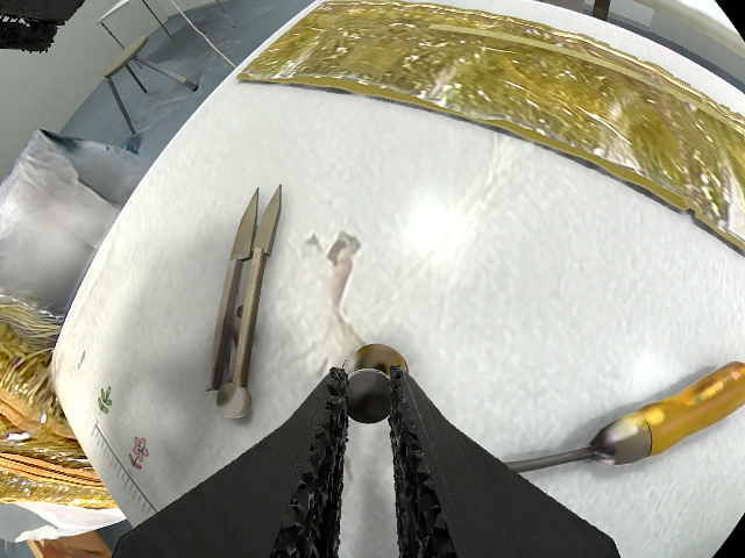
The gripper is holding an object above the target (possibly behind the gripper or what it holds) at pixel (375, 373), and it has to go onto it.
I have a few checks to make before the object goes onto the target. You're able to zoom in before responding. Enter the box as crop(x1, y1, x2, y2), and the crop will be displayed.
crop(310, 300, 490, 480)
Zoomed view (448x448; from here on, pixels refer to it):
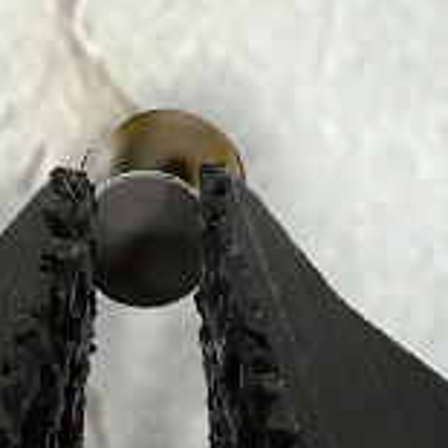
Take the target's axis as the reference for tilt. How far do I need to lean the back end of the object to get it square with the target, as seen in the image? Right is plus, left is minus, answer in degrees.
-13.0°
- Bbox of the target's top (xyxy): [92, 108, 239, 256]
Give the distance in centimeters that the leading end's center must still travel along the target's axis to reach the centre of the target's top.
Can't tell exactly when looking along the axis: probably 2.20 to 3.60 cm. A side view would settle it.
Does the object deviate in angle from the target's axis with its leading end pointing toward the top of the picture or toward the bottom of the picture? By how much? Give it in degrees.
14.7° up
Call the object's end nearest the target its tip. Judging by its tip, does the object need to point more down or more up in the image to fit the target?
down
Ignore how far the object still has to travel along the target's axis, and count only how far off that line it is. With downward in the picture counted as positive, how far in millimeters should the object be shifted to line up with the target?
-8.5 mm
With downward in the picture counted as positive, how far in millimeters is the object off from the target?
+8.5 mm
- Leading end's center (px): x=146, y=235
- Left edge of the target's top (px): x=91, y=182
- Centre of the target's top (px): x=164, y=182
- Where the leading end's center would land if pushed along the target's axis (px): x=185, y=236
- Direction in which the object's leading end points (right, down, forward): [0.00, 0.09, 1.00]
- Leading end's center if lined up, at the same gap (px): x=121, y=169
